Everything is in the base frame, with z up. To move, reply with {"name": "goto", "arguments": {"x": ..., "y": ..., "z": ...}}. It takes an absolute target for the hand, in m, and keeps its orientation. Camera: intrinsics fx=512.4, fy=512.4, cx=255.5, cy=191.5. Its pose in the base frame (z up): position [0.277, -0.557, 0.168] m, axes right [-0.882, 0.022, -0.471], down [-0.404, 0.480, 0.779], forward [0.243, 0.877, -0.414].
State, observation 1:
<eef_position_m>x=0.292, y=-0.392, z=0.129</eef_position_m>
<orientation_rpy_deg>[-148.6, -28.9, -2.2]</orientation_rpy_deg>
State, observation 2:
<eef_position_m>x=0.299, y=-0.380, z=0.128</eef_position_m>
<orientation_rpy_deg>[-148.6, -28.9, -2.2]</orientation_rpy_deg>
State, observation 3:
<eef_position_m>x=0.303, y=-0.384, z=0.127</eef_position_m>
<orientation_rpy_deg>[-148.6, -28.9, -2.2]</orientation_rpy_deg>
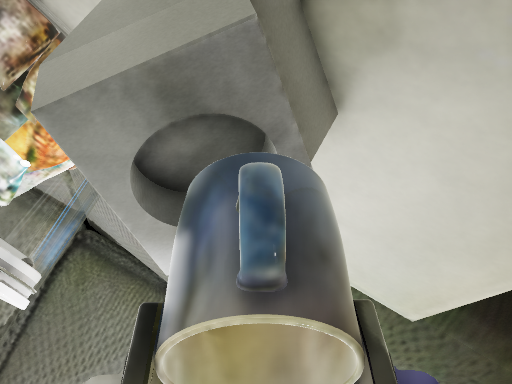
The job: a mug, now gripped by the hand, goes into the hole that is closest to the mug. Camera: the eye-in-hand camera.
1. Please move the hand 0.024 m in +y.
{"name": "goto", "arguments": {"x": 0.303, "y": -0.360, "z": 0.127}}
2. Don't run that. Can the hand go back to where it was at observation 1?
{"name": "goto", "arguments": {"x": 0.292, "y": -0.392, "z": 0.129}}
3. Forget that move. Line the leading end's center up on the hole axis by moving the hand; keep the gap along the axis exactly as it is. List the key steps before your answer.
Now at x=0.303, y=-0.384, z=0.127
Move by x=0.013, y=-0.001, z=0.011
x: 0.303 + 0.013 = 0.316
y: -0.384 - 0.001 = -0.385
z: 0.127 + 0.011 = 0.138
Answer: {"name": "goto", "arguments": {"x": 0.316, "y": -0.385, "z": 0.138}}
